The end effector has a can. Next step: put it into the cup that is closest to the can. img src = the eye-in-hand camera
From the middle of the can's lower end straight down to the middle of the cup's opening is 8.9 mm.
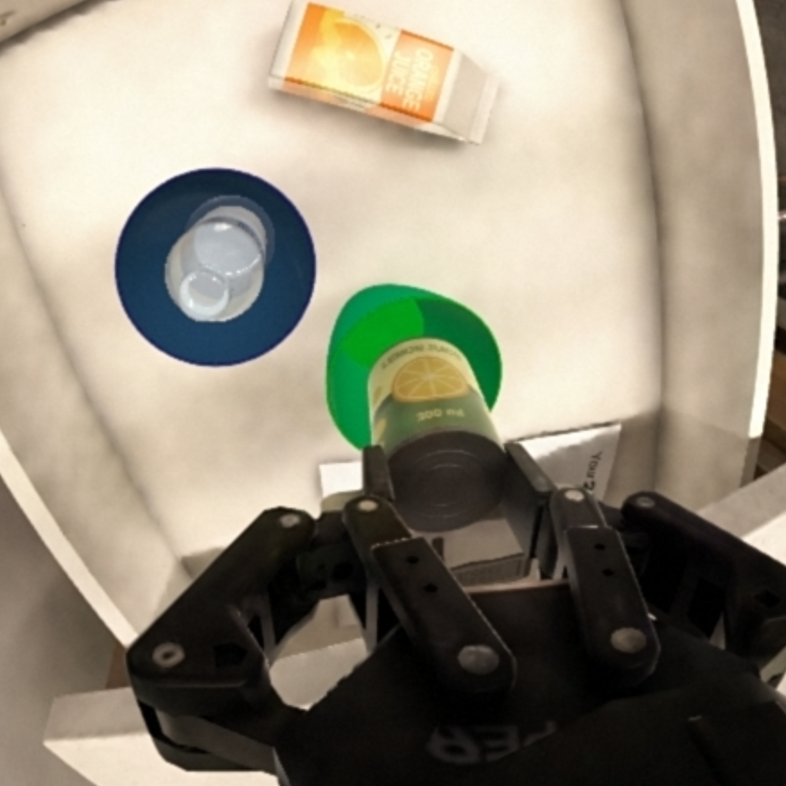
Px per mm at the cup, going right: 2.3
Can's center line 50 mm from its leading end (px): [439, 461]

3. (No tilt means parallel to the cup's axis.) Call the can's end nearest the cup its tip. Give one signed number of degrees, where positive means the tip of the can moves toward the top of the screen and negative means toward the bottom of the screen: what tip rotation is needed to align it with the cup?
-7

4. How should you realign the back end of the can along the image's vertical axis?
Tilt it up
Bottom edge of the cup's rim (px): [413, 460]

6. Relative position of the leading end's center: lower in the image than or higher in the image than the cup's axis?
Higher

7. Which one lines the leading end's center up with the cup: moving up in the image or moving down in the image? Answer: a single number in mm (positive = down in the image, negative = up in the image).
5.2
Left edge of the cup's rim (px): [329, 391]
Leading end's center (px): [419, 382]
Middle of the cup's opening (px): [417, 385]
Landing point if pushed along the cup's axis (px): [414, 374]
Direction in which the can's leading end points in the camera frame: [-0.03, -0.54, 0.84]
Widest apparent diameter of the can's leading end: 104 px
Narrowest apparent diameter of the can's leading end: 88 px
